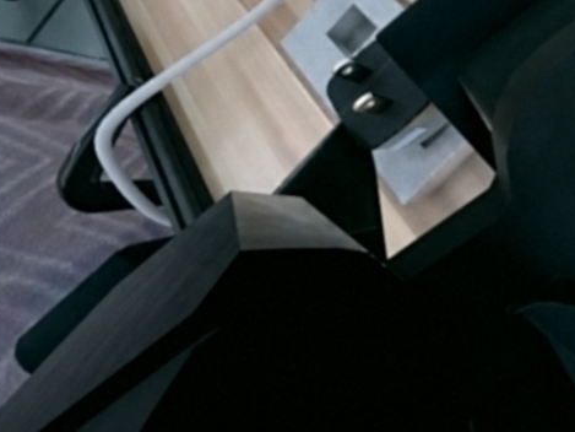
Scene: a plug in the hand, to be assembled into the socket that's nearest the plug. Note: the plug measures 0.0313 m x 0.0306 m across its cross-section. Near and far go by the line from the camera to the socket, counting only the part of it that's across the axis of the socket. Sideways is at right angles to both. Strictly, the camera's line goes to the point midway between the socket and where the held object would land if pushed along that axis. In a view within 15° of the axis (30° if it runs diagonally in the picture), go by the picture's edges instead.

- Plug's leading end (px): (414, 104)
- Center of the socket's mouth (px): (420, 105)
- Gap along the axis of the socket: 13.0 mm
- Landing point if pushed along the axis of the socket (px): (424, 108)
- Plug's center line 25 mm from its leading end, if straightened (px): (389, 93)
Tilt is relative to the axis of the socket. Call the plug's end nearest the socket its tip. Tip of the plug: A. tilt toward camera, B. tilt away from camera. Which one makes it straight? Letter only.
A
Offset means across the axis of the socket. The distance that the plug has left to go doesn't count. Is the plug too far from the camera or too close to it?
Too close to the camera, by 2.2 mm.
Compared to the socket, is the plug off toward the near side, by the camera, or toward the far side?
Toward the near side, 2.2 mm.
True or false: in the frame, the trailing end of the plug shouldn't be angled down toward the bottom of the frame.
True
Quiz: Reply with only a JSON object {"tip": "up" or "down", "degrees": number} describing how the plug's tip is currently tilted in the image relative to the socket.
{"tip": "up", "degrees": 2}
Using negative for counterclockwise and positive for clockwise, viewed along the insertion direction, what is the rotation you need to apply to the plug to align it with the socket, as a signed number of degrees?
-8°
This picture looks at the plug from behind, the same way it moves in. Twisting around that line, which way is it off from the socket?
Clockwise.
